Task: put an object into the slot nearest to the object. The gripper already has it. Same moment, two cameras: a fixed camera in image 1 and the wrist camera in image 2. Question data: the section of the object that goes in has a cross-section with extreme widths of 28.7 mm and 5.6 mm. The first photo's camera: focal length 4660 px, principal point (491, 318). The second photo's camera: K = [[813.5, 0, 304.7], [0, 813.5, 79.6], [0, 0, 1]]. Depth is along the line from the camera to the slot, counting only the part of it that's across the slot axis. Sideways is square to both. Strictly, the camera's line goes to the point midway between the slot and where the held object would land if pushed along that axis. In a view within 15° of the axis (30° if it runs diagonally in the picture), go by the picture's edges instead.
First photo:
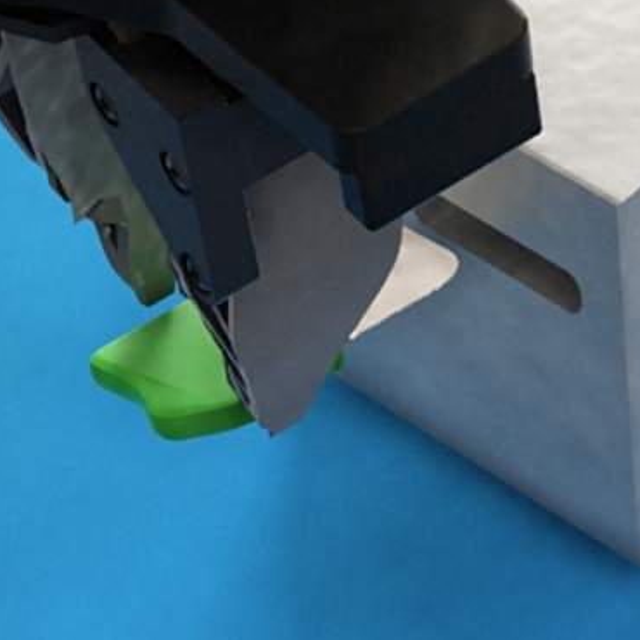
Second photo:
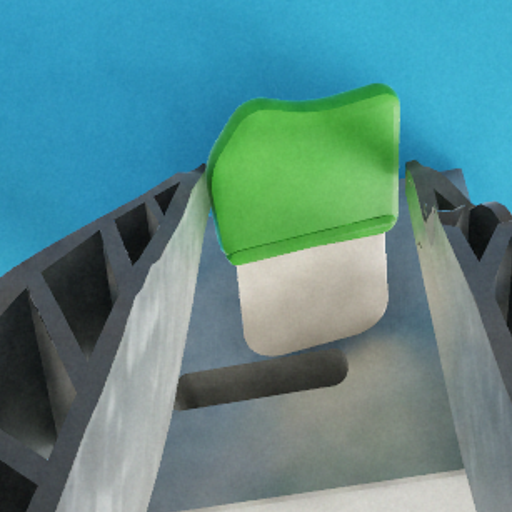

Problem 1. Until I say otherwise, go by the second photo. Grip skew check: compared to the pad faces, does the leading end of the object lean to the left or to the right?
right

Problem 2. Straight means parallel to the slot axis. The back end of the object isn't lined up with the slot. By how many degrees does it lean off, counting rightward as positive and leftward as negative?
+9°

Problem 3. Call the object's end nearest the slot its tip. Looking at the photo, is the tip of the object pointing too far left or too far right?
It's pointing too far left.

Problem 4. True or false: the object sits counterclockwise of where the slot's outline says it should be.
True.

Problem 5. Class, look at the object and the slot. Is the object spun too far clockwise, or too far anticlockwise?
anticlockwise

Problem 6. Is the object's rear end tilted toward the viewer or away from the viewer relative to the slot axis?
toward

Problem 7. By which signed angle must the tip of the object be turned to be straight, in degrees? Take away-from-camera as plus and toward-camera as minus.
-3°

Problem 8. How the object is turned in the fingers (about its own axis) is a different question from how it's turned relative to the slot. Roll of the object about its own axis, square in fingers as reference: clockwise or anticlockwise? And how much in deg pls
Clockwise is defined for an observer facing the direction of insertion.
anticlockwise, 16 degrees
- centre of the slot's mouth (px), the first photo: (494, 247)
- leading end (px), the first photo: (423, 237)
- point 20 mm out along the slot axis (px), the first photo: (393, 332)
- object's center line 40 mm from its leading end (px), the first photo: (184, 380)
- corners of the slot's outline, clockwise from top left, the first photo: (408, 176), (580, 278), (583, 320), (412, 218)
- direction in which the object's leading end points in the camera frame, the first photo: [0.79, -0.48, 0.39]
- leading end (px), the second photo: (319, 344)
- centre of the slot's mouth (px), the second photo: (258, 379)
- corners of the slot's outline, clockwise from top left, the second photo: (173, 375), (347, 346), (349, 383), (166, 413)
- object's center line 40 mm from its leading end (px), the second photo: (303, 144)
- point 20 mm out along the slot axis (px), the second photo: (224, 291)
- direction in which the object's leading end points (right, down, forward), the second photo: [0.07, 0.88, 0.47]
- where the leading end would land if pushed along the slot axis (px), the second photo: (322, 353)
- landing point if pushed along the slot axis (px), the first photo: (435, 227)

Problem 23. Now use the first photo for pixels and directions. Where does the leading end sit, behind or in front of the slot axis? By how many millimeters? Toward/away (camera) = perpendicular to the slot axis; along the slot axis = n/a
behind, 9.2 mm

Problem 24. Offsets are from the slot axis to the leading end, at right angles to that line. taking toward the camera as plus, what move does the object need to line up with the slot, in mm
+9.2 mm

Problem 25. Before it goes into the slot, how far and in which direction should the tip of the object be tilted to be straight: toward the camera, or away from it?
6° away from the camera
